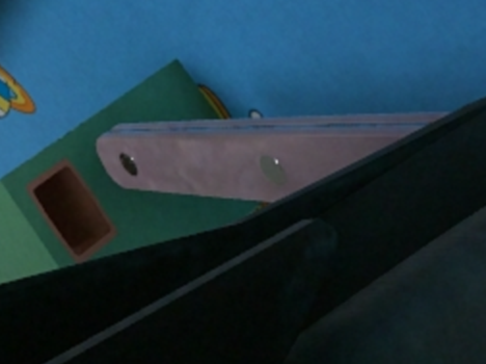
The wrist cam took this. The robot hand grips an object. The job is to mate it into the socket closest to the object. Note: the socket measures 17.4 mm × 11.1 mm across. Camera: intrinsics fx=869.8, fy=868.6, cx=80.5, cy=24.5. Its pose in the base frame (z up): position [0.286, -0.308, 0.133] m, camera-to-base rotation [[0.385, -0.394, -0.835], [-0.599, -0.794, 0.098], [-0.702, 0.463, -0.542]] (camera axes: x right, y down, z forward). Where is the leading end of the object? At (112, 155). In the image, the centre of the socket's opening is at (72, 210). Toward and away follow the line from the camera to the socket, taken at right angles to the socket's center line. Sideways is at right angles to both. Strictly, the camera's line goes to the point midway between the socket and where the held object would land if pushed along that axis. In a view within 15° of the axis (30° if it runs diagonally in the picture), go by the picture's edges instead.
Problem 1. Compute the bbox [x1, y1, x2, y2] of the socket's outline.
[30, 164, 113, 258]
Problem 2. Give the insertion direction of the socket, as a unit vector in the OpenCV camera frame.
[-0.38, 0.39, 0.83]
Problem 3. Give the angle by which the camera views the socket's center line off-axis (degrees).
26
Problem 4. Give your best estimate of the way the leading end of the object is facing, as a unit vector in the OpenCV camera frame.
[-0.45, 0.12, 0.89]
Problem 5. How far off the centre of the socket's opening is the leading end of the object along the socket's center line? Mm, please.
8.9 mm
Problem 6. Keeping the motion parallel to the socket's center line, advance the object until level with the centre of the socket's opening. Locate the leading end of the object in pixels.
(95, 166)
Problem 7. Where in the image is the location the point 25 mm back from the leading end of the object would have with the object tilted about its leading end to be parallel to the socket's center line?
(165, 121)
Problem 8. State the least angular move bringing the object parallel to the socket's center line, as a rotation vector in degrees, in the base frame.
[0, 6, 15]
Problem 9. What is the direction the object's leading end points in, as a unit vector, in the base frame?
[-0.96, 0.26, -0.11]
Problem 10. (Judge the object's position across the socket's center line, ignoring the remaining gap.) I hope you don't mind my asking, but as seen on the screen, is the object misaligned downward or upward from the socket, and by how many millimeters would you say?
Upward, 5.5 mm
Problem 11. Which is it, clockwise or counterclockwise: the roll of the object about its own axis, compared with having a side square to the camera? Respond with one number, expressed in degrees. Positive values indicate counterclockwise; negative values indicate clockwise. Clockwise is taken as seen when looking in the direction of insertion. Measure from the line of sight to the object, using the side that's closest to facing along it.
32
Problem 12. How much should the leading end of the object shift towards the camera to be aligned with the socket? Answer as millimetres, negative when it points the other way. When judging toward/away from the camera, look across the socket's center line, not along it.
10.6
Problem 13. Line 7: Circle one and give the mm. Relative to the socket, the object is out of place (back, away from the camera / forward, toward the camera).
Back, away from the camera, 10.6 mm
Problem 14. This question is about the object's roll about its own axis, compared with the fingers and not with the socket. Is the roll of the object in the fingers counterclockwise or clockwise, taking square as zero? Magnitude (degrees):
2 degrees clockwise
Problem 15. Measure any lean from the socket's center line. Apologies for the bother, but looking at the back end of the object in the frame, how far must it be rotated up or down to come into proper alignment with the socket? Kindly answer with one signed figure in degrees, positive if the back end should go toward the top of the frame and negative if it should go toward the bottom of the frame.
+16°
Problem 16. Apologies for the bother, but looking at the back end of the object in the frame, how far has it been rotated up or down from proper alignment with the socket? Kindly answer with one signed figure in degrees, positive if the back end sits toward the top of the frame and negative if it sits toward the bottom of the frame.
-16°
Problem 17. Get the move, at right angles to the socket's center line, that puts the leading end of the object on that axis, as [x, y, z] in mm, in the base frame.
[0.0, -4.3, 11.1]
